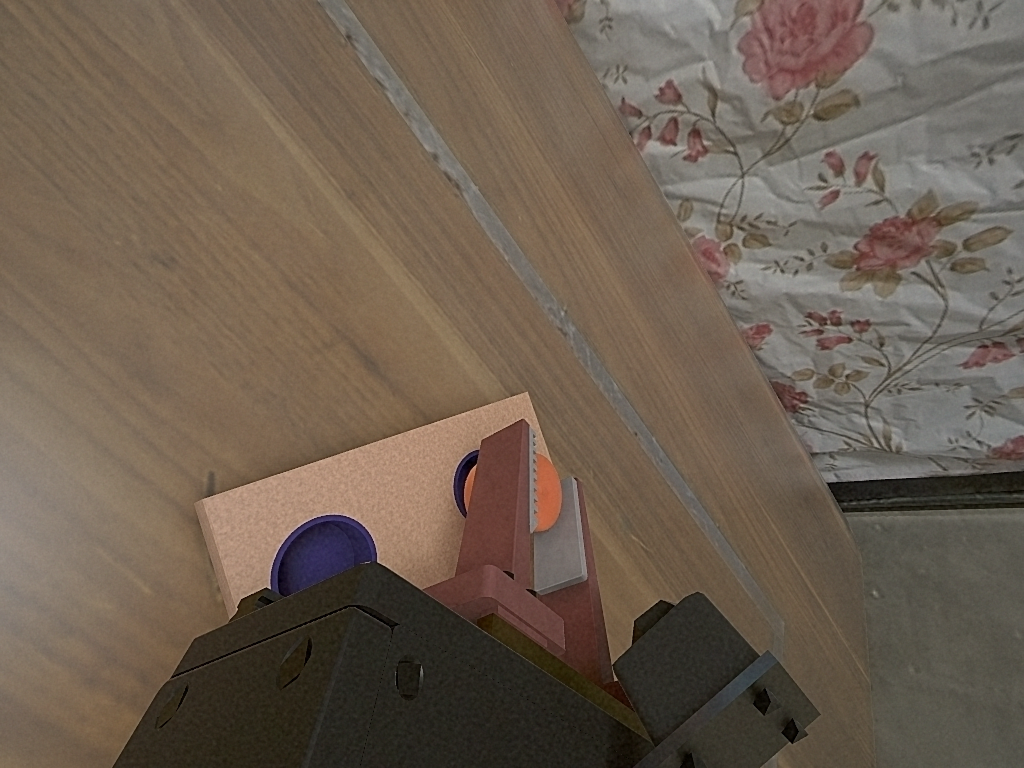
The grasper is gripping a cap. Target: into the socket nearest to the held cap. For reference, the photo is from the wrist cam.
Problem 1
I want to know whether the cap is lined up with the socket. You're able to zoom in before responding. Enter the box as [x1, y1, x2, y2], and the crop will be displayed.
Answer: [380, 420, 570, 610]
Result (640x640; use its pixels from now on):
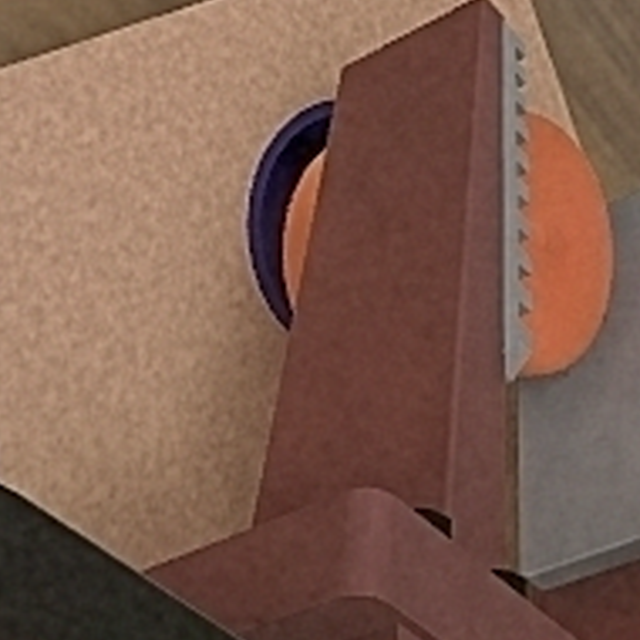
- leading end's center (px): [370, 258]
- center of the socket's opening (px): [354, 226]
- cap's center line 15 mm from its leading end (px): [471, 246]
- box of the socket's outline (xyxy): [260, 112, 440, 344]
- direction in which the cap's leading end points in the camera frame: [-0.76, 0.25, 0.60]
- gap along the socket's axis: 11.0 mm
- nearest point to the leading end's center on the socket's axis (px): [411, 218]
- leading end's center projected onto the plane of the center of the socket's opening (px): [313, 264]
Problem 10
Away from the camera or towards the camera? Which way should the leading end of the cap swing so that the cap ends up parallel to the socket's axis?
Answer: away
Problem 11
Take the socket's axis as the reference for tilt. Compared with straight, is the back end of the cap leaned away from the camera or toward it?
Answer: Away from the camera
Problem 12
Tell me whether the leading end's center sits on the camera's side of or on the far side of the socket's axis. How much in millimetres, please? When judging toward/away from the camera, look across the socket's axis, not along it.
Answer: 6.8 mm to the camera's side
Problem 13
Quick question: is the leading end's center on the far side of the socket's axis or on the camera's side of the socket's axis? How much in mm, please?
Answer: 6.8 mm to the camera's side
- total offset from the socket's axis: 7.8 mm
